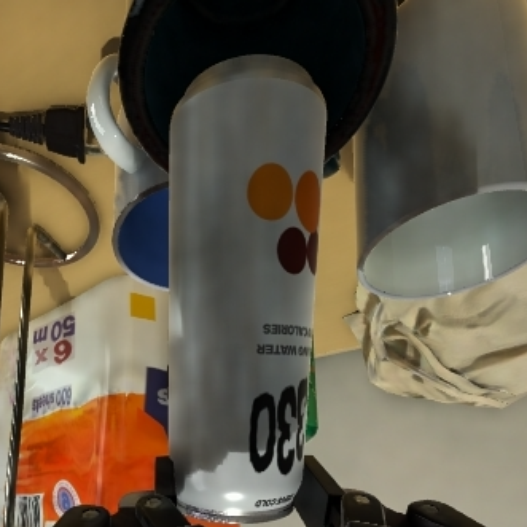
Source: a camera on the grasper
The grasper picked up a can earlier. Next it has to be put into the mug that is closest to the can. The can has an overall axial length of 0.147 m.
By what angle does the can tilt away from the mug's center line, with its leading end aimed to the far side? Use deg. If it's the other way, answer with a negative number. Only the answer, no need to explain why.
-19.5

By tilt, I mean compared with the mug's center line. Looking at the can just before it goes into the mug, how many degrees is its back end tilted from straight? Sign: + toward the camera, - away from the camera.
-19.5°

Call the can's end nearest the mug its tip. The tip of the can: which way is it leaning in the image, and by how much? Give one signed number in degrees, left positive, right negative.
-2.8°

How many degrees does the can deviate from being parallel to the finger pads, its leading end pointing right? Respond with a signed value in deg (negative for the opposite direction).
-0.7

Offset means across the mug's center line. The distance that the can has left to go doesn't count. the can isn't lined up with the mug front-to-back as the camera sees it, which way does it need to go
back, away from the camera

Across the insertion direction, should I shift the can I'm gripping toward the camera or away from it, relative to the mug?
I should shift it away from the camera.
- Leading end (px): (246, 102)
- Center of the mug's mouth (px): (249, 94)
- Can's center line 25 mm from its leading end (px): (245, 180)
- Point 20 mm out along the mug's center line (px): (250, 137)
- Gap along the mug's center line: 2.14 cm
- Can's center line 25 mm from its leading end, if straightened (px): (248, 164)
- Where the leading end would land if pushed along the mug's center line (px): (245, 52)
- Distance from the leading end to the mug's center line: 1.52 cm
